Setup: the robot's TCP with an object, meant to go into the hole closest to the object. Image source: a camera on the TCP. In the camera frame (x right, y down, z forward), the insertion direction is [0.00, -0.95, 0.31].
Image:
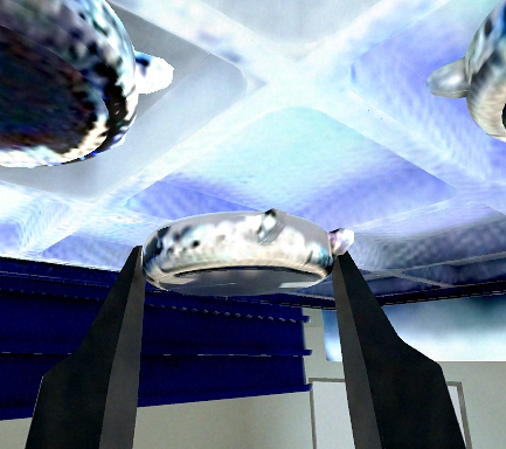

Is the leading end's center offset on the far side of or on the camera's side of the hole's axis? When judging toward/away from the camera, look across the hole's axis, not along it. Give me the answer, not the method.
far side
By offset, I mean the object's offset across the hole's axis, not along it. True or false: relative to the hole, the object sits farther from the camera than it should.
True
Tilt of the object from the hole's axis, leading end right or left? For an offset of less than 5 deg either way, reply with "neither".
neither
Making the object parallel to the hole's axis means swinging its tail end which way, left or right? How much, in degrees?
1 deg left
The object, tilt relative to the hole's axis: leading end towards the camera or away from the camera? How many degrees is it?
0 deg
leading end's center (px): (236, 234)
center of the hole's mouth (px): (284, 201)
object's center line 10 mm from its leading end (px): (237, 274)
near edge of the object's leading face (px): (229, 204)
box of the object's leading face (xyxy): [150, 204, 322, 254]
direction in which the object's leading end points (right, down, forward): [-0.02, -0.95, 0.31]
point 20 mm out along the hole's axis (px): (289, 285)
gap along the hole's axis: 6.5 mm
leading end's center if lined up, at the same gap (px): (286, 227)
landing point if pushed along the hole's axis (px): (235, 209)
